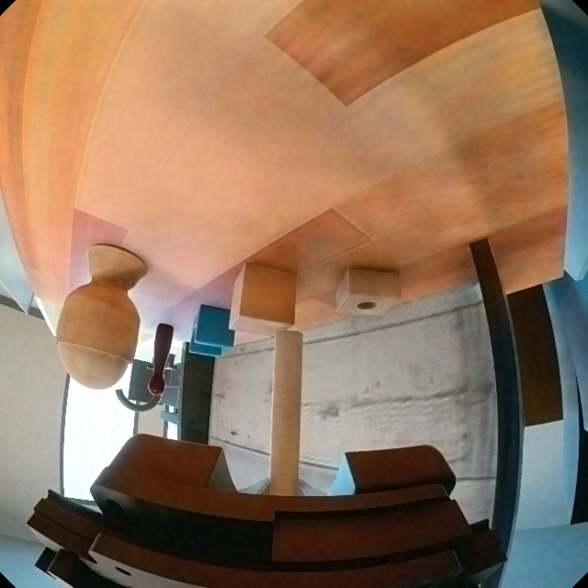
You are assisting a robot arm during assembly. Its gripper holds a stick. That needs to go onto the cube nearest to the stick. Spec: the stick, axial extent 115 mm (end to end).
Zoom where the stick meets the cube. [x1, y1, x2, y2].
[190, 280, 400, 490]
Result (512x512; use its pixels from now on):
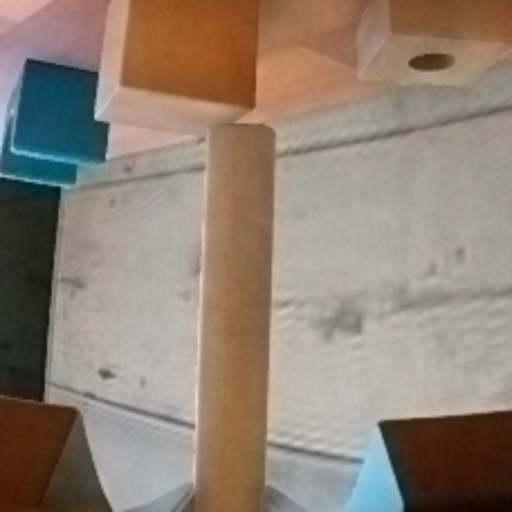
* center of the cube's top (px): (169, 116)
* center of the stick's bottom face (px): (241, 129)
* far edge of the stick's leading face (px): (239, 136)
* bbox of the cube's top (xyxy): [92, 86, 256, 139]
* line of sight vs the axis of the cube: 74.1 degrees
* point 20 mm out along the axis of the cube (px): (162, 205)
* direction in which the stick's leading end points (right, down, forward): [0.02, -0.94, 0.34]
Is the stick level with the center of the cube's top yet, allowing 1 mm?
yes
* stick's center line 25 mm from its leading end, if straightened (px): (236, 240)
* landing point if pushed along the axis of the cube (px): (242, 126)
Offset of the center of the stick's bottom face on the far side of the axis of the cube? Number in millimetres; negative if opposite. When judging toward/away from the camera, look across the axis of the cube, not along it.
4
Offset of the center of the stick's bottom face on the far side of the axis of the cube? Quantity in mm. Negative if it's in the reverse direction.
4
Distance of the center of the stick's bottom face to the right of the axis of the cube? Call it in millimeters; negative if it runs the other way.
16
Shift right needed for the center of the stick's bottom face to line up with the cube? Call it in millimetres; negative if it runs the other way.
-16
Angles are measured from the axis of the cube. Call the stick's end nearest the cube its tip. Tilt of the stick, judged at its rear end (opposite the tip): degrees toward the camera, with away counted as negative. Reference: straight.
-3.6°
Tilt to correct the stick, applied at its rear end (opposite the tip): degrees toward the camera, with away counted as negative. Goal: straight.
3.6°
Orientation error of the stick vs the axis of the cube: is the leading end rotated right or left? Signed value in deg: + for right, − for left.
-1.3
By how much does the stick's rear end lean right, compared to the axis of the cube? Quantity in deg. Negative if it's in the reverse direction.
1.3
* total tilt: 3.8 degrees
